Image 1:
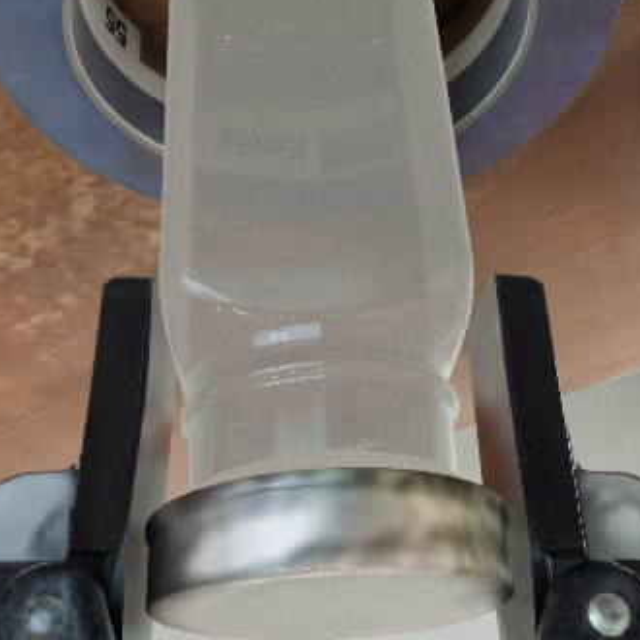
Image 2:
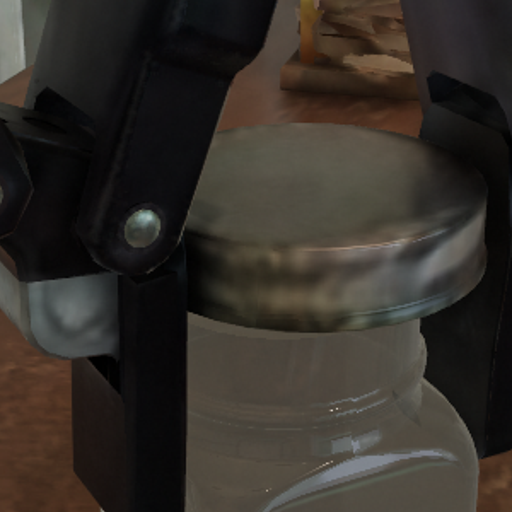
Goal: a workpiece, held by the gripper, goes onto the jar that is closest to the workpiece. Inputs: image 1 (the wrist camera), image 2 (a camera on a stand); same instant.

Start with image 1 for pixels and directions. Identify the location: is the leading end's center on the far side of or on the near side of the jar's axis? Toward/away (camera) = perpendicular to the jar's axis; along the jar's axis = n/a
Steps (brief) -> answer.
Image 1: leading end at [326, 523], jar at [324, 499]
Image 2: leading end at [307, 255], jar at [283, 274]
Let g be the gap along the axis, d the offset away from image 1's camera, and s the offset to the right in image 1
s ≈ 0.1 mm
In image 1 it looks 3.1 mm out along the axis: 0.96 g + 0.29 d = 3.1
In image 2 it looks 3.1 mm across the axis (right is positive): -0.52 d - 0.85 s = 3.1
Solving: g = 5.1 mm, d = -6.1 mm
Final answer: near side
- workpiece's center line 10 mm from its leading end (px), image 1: [330, 605]
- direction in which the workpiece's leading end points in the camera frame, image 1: [-0.04, -0.87, 0.50]
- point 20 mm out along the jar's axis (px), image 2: [284, 131]
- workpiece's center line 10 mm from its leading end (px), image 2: [309, 182]
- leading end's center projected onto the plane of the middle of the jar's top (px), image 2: [306, 291]
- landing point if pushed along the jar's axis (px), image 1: [324, 485]
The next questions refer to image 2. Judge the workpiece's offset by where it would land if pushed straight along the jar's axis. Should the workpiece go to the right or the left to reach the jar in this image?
The left
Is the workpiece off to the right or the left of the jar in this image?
The right
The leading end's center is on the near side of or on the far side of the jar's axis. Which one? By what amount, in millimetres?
near side, 5.2 mm
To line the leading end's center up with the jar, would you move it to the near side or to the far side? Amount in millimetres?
far side, 5.2 mm
